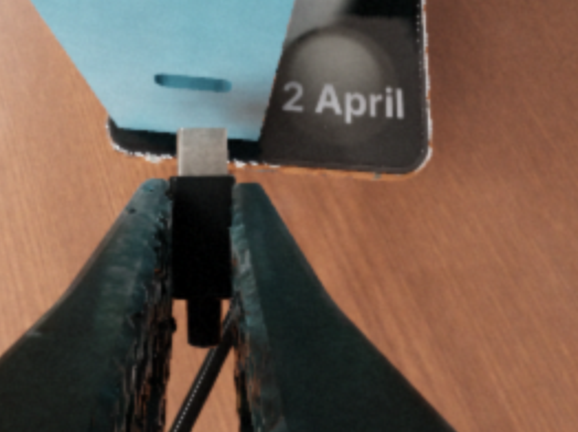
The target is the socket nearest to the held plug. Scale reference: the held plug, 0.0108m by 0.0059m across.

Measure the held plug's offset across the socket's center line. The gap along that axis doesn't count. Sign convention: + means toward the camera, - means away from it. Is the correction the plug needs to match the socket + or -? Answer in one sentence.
The correction is +.
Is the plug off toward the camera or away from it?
away
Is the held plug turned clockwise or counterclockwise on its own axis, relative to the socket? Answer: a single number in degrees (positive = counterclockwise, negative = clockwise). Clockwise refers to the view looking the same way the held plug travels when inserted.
+1
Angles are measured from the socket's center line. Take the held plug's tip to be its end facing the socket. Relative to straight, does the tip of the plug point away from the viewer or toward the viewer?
toward
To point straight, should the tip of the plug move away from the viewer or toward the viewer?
away
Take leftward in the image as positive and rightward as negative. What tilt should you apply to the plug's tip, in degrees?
-7°
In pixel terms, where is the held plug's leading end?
[201, 128]
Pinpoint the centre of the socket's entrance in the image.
[192, 83]
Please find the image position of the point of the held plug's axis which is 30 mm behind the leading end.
[204, 333]
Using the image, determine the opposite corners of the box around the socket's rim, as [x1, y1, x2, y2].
[153, 73, 231, 92]
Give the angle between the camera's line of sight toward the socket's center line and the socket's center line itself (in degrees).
74°
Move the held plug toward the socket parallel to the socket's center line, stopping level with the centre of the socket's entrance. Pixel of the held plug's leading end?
[205, 93]
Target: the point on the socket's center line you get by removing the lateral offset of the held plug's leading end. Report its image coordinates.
[188, 119]
